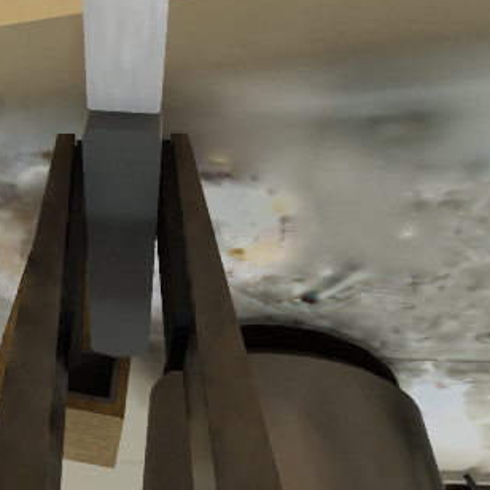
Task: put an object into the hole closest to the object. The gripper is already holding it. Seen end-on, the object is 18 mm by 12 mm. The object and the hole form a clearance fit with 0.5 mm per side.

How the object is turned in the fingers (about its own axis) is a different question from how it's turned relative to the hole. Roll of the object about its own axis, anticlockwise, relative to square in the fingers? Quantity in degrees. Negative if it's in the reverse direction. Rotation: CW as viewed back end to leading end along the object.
-5
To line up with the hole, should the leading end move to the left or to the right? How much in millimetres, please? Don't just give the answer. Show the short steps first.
Leading end at [120, 337], hole at [85, 372]
Gap along the axis ≈ 23.0 mm
Pushed straight in, it lands at [116, 368]
Its miss has a component of 30.4 px to the right
Scale that way ≈ 2.86 px/mm
Offset = 30.4 / 2.86 = 10.6 mm
Final answer: left, 10.6 mm
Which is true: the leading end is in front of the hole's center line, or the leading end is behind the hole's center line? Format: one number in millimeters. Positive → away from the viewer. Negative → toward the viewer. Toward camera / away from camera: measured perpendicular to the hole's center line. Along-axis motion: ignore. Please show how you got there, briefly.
Leading end at [120, 337], hole at [85, 372]
Gap along the axis ≈ 23.0 mm
Pushed straight in, it lands at [116, 368]
Its miss has a component of 7.7 px away from the viewer
Scale that way ≈ 3.1 px/mm
Offset = 7.7 / 3.1 = 2.5 mm
Final answer: 2.5
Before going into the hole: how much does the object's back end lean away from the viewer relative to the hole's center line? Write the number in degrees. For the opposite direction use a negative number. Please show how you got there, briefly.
Leading end at [120, 337]
50 mm back along its center line: [122, 246]
If it were straight, that would be at [134, 246]
The difference has a component of 1.0 px toward the viewer
At about 3.34 px/mm, that's 1.0 / 3.34 = 0.3 mm
Its back end leans asin(0.3 / 50) = 0° that way
Final answer: 0
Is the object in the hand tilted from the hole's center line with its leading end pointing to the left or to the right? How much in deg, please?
right, 4°
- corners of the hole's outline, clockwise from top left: [63, 348], [115, 358], [109, 398], [54, 388]
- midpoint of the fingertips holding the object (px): [122, 170]
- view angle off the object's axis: 25°
